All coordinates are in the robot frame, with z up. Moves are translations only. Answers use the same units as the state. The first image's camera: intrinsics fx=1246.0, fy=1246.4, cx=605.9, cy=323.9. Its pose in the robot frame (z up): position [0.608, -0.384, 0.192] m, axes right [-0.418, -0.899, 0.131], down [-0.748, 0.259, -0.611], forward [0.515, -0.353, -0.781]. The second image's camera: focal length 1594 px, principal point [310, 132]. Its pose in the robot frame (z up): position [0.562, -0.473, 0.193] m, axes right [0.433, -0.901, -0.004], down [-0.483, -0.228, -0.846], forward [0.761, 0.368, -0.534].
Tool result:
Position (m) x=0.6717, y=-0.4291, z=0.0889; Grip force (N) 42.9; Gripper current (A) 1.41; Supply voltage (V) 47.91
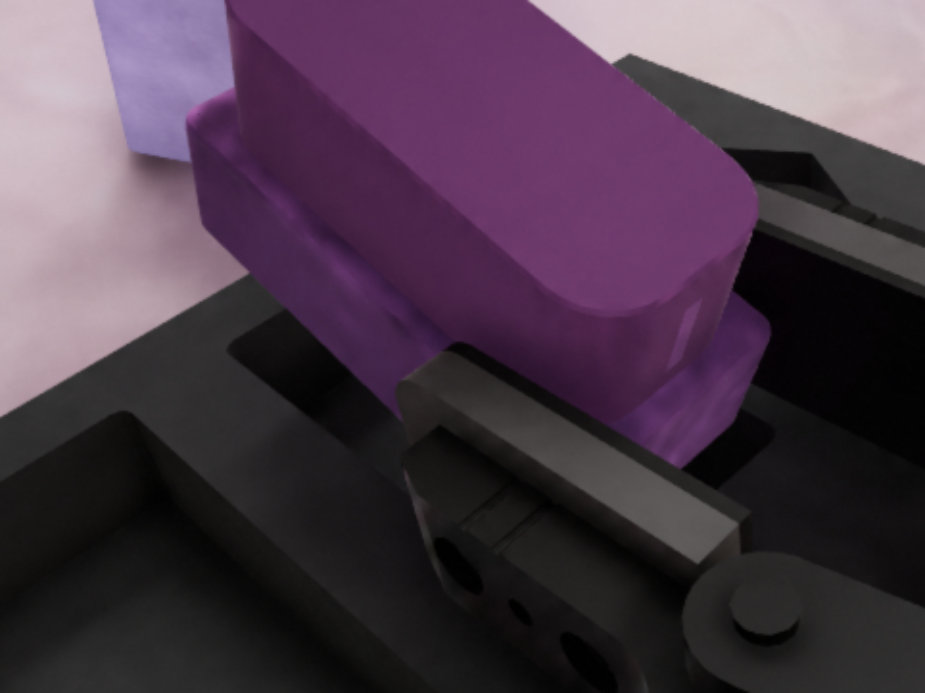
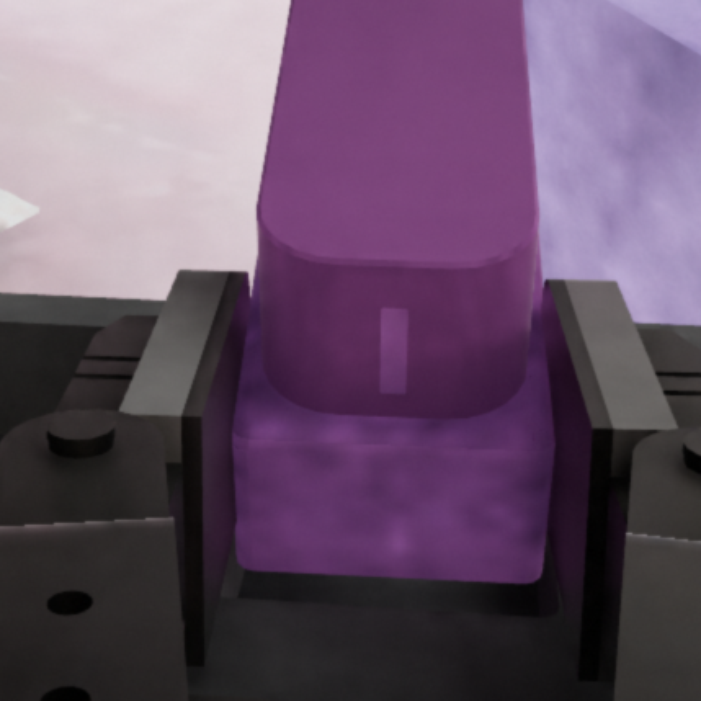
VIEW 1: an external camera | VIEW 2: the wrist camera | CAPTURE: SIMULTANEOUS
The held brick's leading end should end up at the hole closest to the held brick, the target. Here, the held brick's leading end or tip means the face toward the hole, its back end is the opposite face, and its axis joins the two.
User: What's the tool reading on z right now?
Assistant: 0.0889

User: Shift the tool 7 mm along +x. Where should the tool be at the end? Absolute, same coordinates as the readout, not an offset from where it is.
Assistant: x=0.6787, y=-0.4291, z=0.0889
